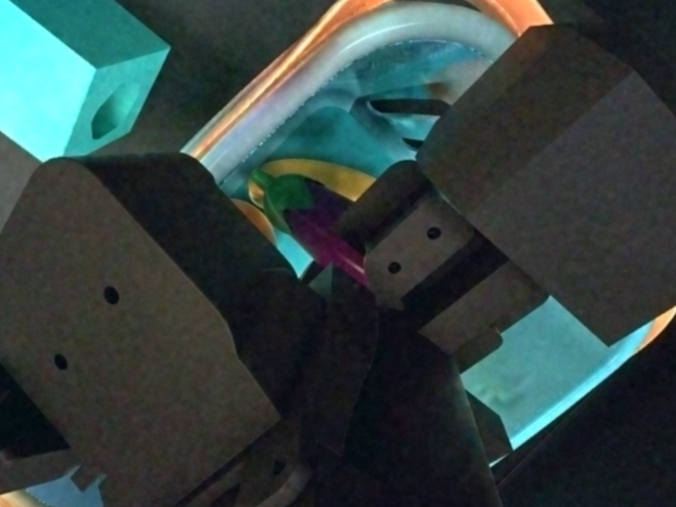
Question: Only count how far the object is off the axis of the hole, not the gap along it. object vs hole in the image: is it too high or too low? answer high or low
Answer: high

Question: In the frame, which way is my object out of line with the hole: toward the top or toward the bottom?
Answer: top

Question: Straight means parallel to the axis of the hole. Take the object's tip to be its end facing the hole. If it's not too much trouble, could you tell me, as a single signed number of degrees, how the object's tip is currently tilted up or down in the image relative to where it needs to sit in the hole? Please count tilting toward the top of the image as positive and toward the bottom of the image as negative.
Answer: -3°

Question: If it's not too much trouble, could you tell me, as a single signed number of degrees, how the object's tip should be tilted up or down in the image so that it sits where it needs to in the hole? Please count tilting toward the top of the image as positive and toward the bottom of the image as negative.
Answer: +3°

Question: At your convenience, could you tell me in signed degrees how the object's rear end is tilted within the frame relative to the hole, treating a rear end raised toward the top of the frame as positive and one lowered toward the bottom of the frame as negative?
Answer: +3°
